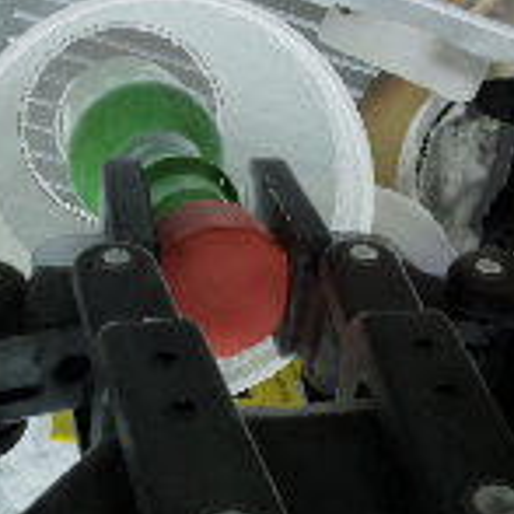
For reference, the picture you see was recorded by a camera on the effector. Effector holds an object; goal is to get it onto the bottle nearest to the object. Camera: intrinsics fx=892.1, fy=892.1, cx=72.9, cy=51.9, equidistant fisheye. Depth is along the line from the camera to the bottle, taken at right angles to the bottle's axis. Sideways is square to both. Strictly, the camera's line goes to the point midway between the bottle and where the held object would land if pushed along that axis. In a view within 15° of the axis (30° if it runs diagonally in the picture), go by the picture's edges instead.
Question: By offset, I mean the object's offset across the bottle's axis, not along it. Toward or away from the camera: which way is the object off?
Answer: Toward the camera

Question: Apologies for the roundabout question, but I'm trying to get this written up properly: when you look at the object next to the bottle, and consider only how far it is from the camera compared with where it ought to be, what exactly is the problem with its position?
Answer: It's too close to the camera

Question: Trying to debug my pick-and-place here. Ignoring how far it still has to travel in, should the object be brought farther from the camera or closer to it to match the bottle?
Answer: Farther
